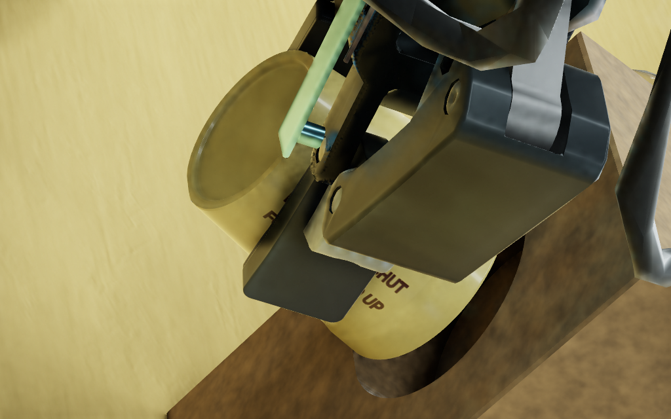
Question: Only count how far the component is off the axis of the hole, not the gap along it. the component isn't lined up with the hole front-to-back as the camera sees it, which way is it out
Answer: forward, toward the camera
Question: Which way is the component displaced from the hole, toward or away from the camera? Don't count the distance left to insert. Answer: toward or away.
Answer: toward
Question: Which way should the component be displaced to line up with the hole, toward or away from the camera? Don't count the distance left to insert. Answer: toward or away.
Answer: away
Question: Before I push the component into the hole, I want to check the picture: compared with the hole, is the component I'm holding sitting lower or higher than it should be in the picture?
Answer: higher
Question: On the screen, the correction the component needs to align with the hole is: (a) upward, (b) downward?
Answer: (b) downward
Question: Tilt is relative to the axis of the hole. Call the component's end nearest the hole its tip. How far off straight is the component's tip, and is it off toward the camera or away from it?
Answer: 3°, away from the camera
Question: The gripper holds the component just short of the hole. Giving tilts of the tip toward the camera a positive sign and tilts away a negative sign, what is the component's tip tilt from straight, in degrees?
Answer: -3°
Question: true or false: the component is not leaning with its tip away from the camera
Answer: false
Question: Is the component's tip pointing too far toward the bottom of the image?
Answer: Yes
